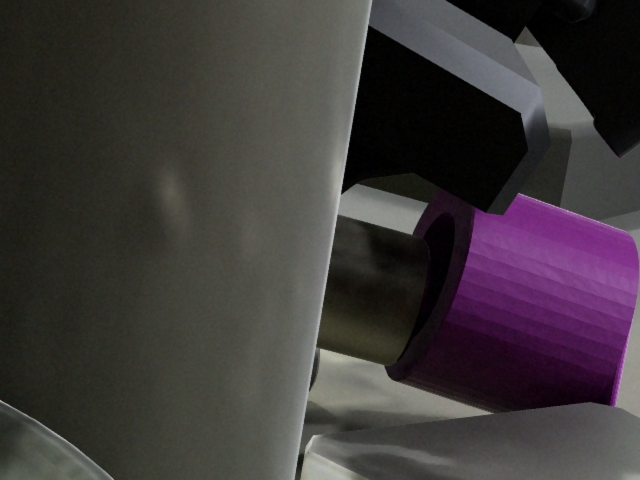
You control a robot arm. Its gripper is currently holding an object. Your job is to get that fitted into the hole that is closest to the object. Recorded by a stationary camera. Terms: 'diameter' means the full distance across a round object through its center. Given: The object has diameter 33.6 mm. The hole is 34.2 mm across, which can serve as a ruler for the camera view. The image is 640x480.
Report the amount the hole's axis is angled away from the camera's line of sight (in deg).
74

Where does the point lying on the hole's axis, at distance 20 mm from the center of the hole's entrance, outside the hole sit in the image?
[353, 251]

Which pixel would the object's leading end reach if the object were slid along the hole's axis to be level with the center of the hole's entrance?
[416, 305]

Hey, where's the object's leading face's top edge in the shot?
[426, 238]

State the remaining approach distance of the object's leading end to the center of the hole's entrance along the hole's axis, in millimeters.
2 mm

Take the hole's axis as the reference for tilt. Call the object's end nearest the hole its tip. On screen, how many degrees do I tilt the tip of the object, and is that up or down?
4°, down

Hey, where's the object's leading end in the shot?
[408, 302]

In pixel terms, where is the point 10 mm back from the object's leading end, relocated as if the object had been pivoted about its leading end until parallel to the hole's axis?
[372, 290]

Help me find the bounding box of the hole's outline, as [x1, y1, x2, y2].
[398, 212, 454, 340]

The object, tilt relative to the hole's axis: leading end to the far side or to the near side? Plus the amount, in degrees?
1° to the near side

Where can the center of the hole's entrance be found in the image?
[426, 276]

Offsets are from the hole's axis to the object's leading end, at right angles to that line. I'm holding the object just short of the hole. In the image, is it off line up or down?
down
